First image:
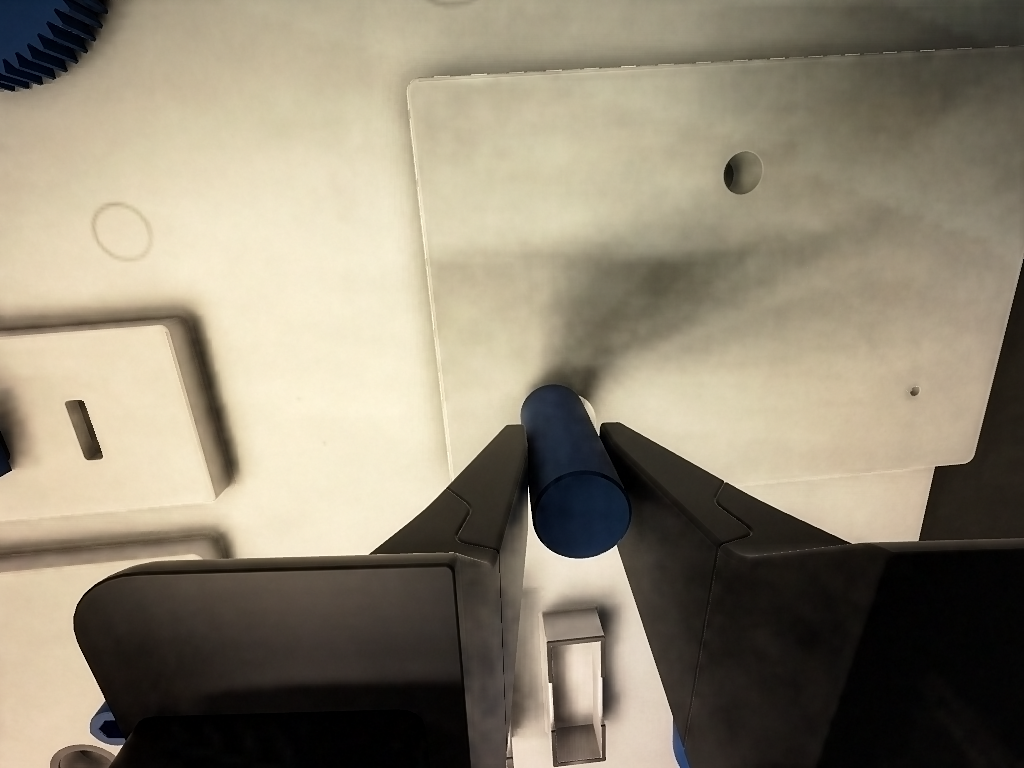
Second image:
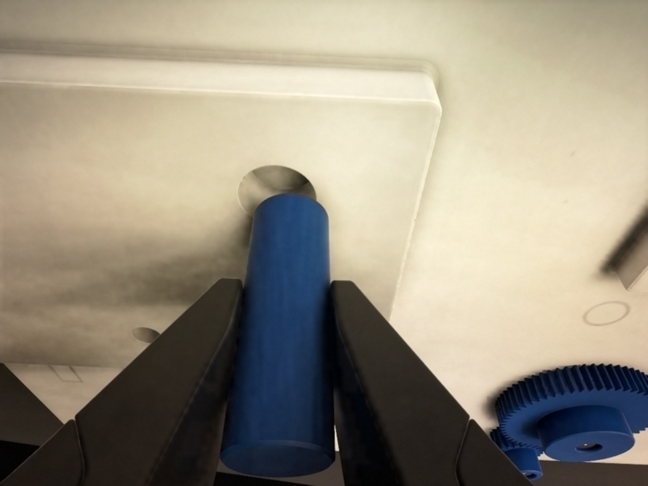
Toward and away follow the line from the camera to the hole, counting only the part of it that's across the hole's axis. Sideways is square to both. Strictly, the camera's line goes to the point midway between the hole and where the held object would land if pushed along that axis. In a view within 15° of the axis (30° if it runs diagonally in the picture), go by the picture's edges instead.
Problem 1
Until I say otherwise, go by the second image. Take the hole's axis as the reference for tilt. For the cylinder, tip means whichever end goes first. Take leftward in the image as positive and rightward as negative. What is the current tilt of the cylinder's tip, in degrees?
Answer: 3°
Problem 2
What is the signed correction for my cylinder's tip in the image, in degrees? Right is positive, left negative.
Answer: 3°
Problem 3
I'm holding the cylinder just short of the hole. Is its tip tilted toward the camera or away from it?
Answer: Toward the camera.
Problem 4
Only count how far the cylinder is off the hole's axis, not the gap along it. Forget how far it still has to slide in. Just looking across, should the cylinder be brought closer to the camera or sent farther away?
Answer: closer
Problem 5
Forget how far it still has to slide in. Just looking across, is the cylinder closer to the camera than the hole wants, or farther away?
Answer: farther away
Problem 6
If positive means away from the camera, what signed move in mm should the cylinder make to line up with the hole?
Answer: -3.3 mm
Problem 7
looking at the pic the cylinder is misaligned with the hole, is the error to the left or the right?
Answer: to the right
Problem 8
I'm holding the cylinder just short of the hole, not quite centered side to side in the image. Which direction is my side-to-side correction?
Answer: Leftward.
